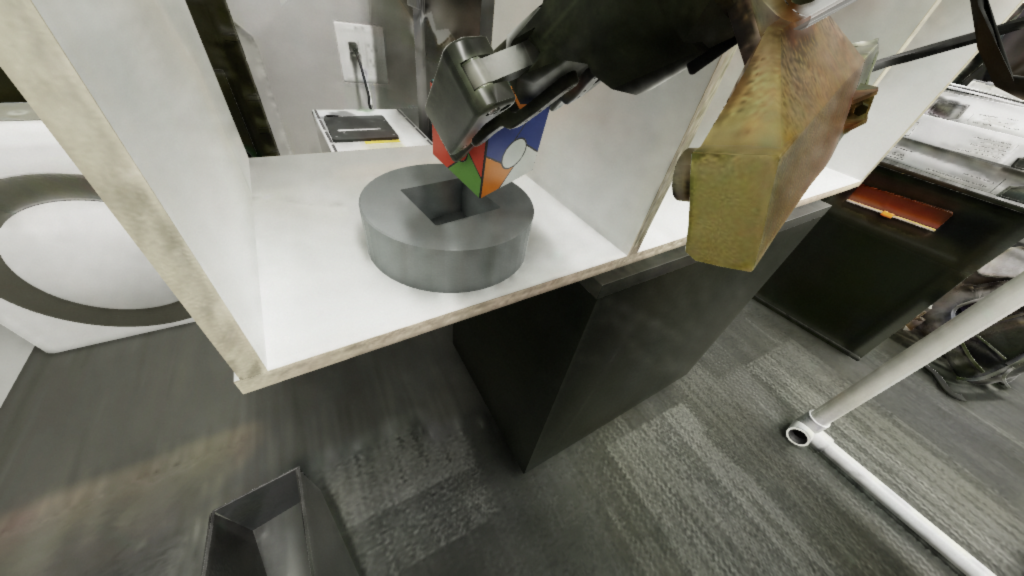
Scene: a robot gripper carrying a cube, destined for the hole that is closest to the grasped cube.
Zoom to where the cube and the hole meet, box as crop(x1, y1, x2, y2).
crop(350, 50, 630, 330)
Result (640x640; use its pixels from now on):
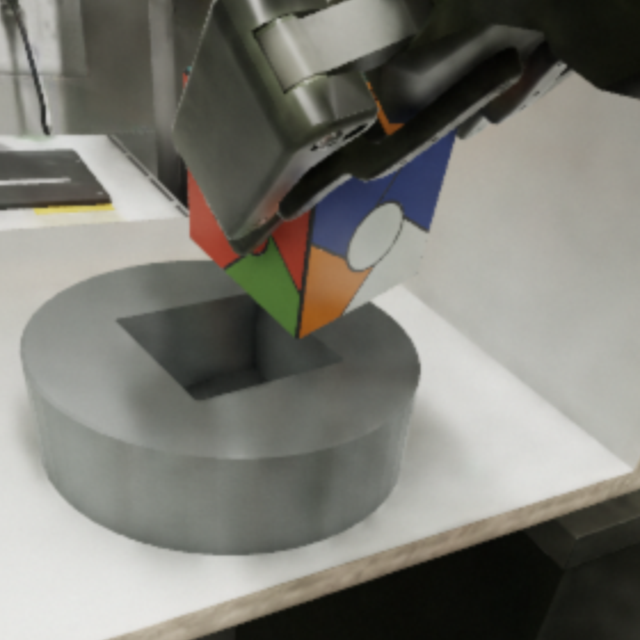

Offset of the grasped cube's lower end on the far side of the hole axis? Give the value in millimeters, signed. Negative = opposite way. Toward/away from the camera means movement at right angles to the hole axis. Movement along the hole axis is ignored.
+16

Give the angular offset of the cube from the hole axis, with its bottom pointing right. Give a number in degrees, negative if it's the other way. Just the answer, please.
-1

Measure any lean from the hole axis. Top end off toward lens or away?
toward

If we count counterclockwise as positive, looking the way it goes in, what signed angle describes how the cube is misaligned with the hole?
8°
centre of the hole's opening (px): (230, 340)
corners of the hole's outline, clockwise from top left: (114, 319), (256, 291), (345, 360), (196, 401)
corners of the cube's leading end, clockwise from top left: (188, 238), (313, 185), (418, 275), (296, 342)
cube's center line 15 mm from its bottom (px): (309, 221)

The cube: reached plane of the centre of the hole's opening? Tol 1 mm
no
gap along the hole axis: 26 mm
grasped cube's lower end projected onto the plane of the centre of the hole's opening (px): (300, 325)
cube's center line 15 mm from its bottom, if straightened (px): (308, 213)
